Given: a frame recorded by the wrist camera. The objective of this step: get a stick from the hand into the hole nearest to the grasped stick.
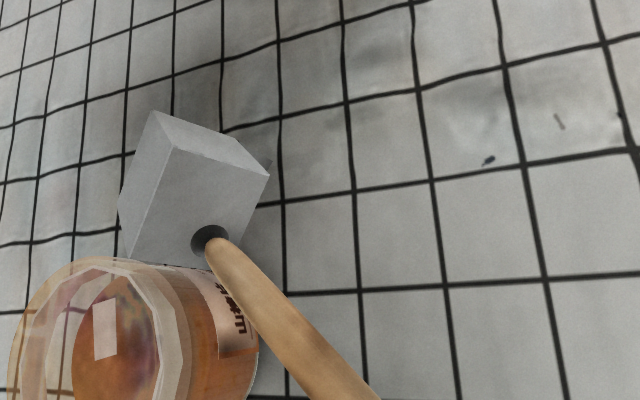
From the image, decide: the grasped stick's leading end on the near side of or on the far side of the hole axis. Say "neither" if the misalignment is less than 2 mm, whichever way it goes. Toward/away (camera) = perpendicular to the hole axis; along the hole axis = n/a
neither

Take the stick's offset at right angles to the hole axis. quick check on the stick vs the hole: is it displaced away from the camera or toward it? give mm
toward the camera, 1 mm

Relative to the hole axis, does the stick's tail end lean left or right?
right

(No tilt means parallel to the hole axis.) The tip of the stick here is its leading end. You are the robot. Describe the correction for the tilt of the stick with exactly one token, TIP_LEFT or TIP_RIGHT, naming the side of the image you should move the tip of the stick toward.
TIP_RIGHT

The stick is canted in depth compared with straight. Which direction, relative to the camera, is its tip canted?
Toward the camera

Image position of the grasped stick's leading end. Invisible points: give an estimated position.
[212, 244]

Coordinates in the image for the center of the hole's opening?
[210, 241]

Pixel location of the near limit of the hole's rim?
[202, 227]

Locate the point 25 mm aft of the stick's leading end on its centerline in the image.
[250, 288]

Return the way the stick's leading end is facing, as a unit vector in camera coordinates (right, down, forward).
[-0.65, -0.56, 0.51]

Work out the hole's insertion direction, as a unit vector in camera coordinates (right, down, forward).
[-0.46, -0.43, 0.78]

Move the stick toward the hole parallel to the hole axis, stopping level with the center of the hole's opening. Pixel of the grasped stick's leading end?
[210, 239]

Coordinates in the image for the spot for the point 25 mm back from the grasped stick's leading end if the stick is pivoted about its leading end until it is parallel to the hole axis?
[232, 282]
